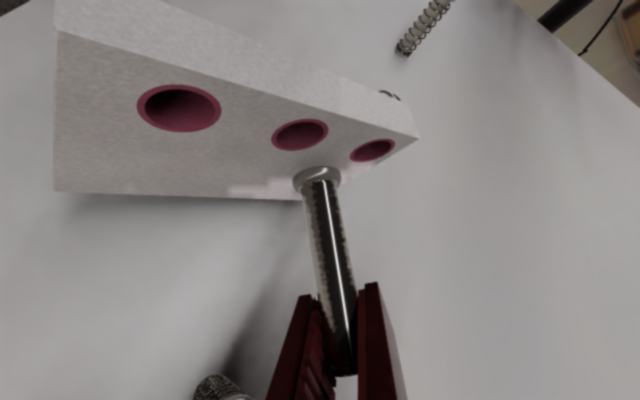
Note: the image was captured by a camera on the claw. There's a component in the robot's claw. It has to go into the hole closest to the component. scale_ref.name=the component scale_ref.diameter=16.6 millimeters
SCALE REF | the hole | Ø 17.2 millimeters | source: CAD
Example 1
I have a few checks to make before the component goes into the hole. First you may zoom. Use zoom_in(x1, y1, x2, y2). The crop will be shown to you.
zoom_in(80, 30, 450, 400)
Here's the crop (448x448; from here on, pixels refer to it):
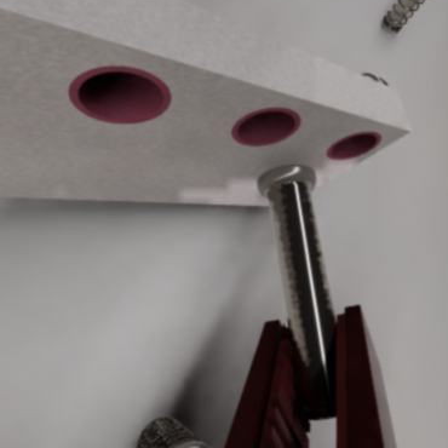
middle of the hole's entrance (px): (266, 128)
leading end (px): (285, 176)
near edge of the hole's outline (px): (262, 112)
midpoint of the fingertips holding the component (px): (323, 347)
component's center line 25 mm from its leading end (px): (301, 264)
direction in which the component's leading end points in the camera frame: [-0.17, -0.94, 0.31]
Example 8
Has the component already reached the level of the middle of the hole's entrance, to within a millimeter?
no
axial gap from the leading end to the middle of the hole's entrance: 16.2 mm
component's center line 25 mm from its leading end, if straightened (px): (307, 263)
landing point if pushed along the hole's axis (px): (273, 126)
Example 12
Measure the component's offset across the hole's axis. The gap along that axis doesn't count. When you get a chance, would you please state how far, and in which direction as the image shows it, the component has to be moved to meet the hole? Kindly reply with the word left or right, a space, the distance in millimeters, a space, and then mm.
left 2.1 mm
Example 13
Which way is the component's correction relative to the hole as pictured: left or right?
Left
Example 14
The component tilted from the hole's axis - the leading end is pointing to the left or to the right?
right
